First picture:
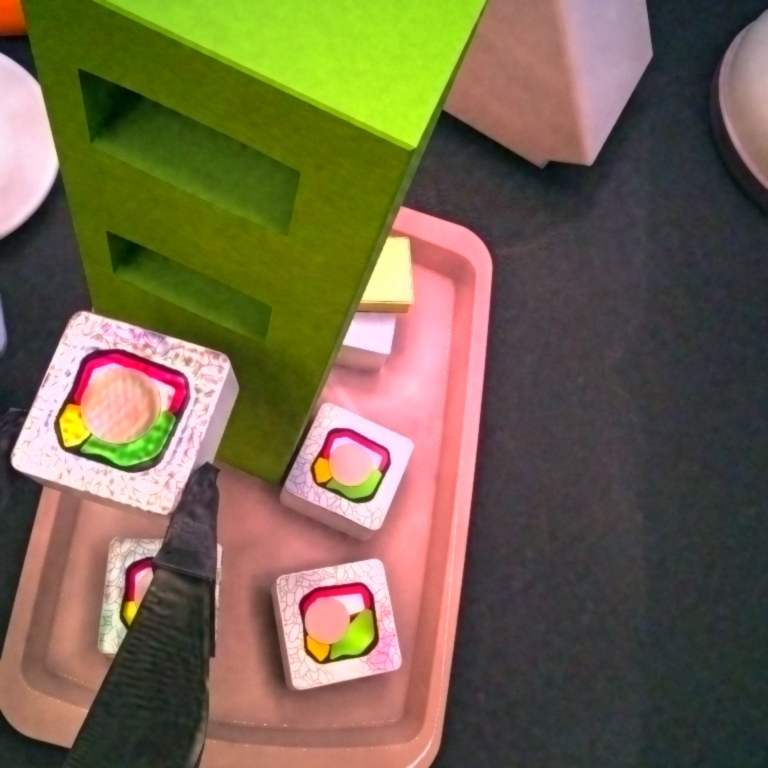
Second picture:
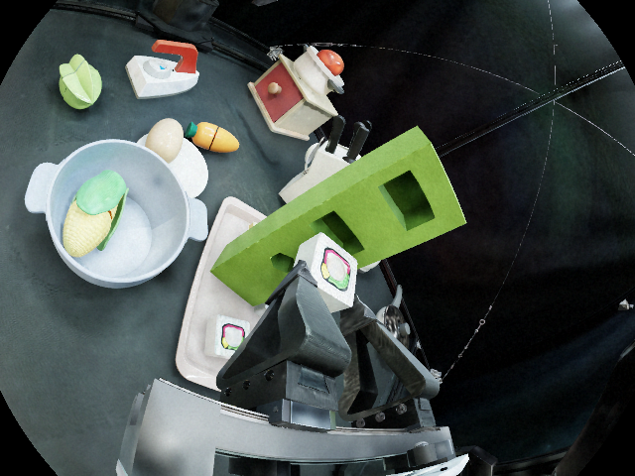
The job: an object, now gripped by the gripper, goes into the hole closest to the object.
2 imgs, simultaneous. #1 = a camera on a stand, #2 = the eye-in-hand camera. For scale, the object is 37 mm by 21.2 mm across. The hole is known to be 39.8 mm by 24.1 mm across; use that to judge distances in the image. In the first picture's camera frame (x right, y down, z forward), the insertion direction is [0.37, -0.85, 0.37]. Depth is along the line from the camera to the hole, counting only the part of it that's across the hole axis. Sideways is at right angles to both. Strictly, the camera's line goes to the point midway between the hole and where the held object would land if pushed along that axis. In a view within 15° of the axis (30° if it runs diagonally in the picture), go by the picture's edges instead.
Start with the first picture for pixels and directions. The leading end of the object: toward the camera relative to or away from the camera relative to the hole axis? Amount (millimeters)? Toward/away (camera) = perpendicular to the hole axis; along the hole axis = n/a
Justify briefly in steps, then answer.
The first picture: leading end at [162, 345], hole at [189, 290]
The second picture: leading end at [329, 251], hole at [337, 237]
Let g be the gap along the axis, d the offset away from the first picture's camera, and s the offset to the right in the first picture
s ≈ 0.6 mm
In the first picture it looks 14.2 mm out along the axis: 0.93 g + 0.37 d = 14.2
In the second picture it looks -3.5 mm across the axis (right is positive): -0.85 d + 0.53 s = -3.5
Solving: g = 13.5 mm, d = 4.5 mm
Final answer: away, 4.5 mm
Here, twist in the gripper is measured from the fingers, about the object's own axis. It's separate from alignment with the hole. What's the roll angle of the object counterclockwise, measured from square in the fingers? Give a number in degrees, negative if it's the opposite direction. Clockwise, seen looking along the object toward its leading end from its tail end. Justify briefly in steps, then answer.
Across its leading end, its midline runs from [88, 322] to [236, 368]
Square in the fingers, that would run from [87, 322] to [236, 368]
So it's rolled about 1° counterclockwise
Final answer: 1
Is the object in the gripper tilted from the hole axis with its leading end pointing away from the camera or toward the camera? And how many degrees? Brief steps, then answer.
Leading end at [162, 345]
30 mm back along its center line: [112, 468]
If it were straight, that would be at [98, 460]
The difference has a component of 1.6 px away from the camera
At about 0.83 px/mm, that's 1.6 / 0.83 = 1.9 mm
Its tail end leans asin(1.9 / 30) = 4° that way, so its leading end points toward the camera
Final answer: toward, 4 degrees
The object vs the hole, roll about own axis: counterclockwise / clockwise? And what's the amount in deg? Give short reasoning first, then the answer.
Across its leading end, its midline runs from [88, 322] to [236, 368]
Matched to the hole, that would run from [86, 319] to [236, 371]
So it's rolled about 7° counterclockwise
Final answer: counterclockwise, 7 degrees
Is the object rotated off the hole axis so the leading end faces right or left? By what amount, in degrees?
left, 7 degrees
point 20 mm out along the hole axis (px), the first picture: [149, 363]
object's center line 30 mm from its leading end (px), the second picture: [322, 289]
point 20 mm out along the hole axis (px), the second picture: [333, 256]
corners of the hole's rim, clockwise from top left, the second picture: [307, 224], [334, 209], [366, 249], [339, 260]
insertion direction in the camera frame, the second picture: [0.18, -0.63, 0.75]
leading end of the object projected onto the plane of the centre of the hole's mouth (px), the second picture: [332, 239]
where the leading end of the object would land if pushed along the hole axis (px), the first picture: [188, 297]
